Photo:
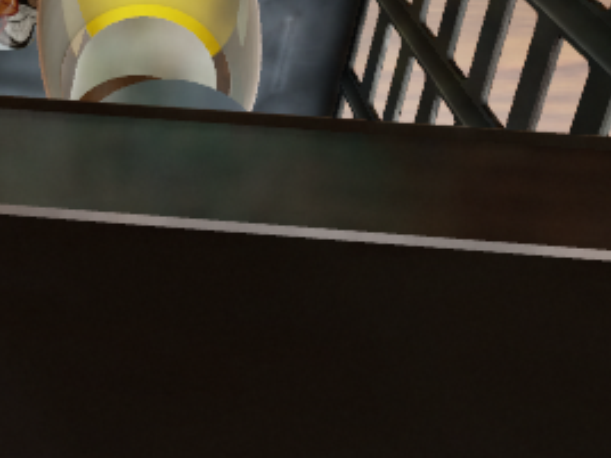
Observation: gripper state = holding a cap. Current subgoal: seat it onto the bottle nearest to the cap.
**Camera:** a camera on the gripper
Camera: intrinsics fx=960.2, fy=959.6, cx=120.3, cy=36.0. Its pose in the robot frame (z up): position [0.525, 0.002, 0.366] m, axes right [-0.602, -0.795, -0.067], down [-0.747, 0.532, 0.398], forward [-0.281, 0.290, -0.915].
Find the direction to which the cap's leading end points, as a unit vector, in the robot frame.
[0.01, 0.01, -1.00]
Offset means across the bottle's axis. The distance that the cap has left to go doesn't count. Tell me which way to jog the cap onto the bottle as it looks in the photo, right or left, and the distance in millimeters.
Left, 5 millimeters
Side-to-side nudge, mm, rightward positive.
-5 mm
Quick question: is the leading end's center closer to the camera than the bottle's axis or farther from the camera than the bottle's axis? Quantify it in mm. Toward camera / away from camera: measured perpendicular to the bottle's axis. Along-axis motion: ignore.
Closer, 2 mm
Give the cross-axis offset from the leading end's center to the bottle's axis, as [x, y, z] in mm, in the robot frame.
[1.4, 5.5, 0.0]
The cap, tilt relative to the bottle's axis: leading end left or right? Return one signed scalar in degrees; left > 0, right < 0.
1
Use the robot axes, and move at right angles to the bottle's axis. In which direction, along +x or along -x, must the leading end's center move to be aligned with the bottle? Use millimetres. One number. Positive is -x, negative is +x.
-1
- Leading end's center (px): (168, 170)
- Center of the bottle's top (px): (138, 147)
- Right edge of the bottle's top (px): (217, 153)
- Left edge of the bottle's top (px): (61, 141)
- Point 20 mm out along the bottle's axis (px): (132, 214)
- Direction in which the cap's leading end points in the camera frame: [0.06, -0.40, 0.91]
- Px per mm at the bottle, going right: 5.9
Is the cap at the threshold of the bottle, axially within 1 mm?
No
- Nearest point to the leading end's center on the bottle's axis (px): (135, 181)
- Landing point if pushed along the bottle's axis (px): (170, 136)
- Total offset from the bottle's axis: 6 mm
